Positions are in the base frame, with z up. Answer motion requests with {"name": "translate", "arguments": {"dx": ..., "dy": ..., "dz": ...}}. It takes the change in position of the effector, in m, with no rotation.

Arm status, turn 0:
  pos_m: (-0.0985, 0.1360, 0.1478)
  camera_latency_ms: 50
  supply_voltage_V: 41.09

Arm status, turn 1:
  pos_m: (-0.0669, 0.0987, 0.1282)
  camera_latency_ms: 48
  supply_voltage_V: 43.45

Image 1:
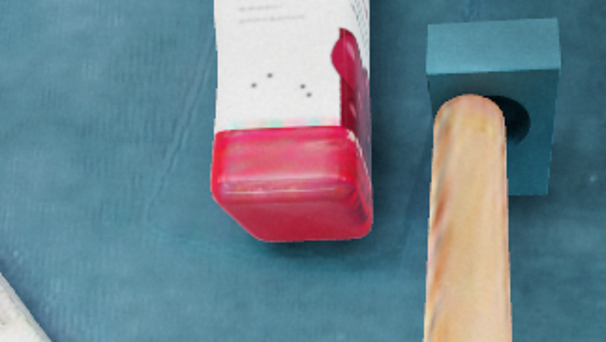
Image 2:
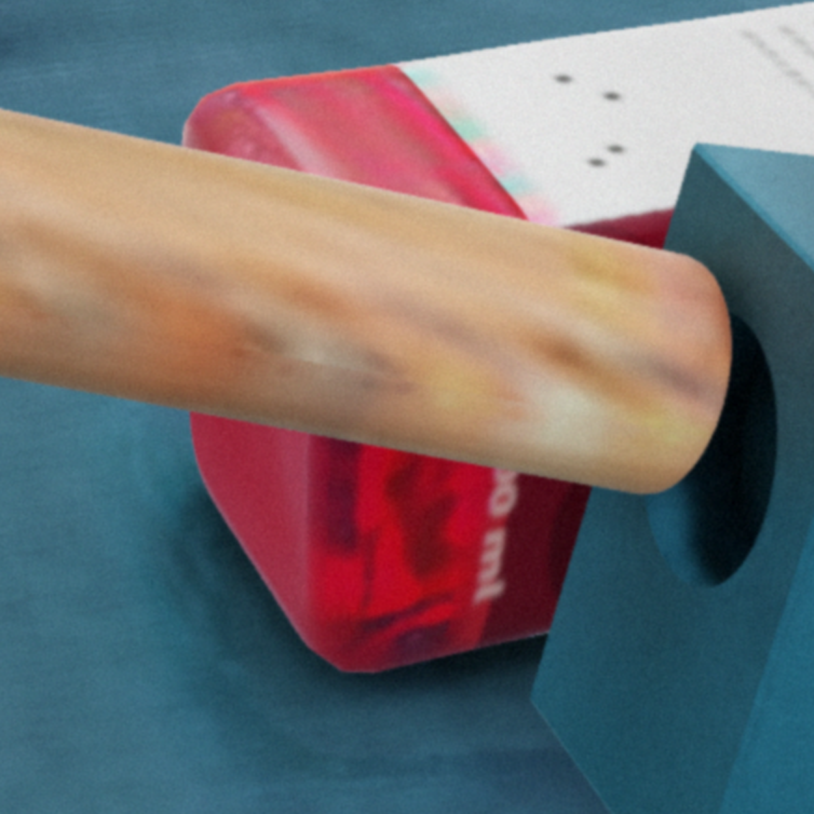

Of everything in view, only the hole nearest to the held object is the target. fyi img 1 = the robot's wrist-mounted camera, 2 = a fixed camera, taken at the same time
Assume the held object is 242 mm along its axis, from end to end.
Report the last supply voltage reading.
43.45 V
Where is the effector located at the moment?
(-0.0669, 0.0987, 0.1282)
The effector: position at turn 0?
(-0.0985, 0.1360, 0.1478)
